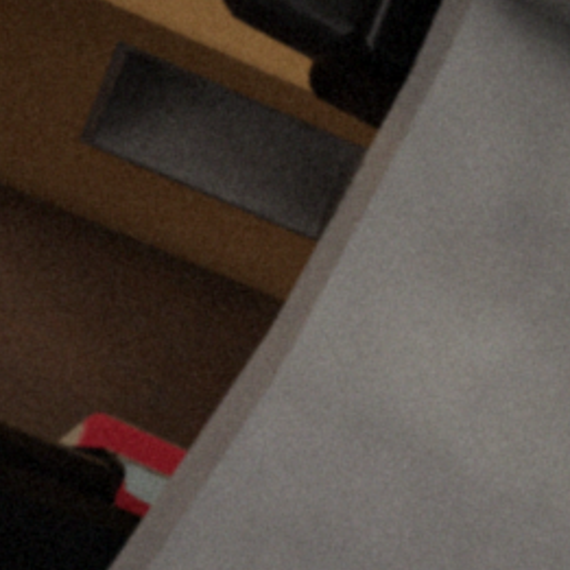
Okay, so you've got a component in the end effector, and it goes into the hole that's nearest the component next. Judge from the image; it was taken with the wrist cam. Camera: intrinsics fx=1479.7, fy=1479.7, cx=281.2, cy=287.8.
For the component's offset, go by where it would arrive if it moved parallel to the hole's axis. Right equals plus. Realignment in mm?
-6.8 mm
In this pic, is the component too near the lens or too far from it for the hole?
Too far
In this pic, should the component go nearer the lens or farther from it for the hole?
Nearer
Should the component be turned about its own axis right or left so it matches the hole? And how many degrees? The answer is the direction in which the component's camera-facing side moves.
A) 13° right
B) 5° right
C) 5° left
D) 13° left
C
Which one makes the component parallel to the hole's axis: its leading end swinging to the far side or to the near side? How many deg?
near side, 8°
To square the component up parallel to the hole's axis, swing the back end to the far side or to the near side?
far side
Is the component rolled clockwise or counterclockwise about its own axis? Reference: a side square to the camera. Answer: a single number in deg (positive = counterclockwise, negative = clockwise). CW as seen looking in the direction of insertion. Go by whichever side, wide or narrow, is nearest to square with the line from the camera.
-13
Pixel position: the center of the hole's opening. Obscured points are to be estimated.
(231, 153)
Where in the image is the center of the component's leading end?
(167, 481)
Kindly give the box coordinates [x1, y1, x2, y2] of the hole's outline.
[90, 50, 394, 237]
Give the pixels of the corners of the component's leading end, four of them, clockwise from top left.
(31, 457), (92, 405), (318, 508), (229, 544)
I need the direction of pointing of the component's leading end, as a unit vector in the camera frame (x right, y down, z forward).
[0.31, -0.86, 0.42]
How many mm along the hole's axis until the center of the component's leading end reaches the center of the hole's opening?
36.6 mm
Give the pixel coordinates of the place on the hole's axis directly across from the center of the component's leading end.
(122, 437)
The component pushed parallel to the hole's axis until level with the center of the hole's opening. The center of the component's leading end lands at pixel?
(263, 221)
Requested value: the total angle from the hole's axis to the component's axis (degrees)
8°
